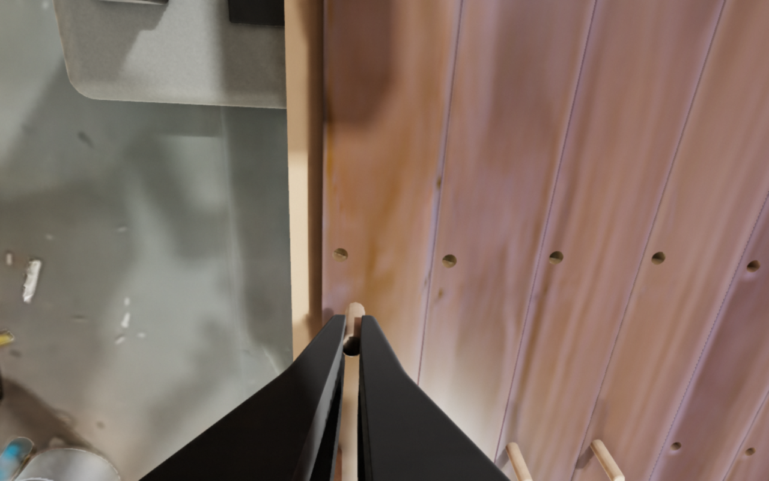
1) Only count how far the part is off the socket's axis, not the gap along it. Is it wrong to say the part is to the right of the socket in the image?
No

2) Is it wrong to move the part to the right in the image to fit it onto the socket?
Yes

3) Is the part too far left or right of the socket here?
right

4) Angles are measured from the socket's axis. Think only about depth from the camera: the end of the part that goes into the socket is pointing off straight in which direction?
Away from the camera

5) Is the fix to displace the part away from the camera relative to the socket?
No

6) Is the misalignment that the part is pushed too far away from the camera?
Yes

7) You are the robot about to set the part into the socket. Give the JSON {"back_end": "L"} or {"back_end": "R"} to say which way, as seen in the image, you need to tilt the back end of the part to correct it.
{"back_end": "R"}
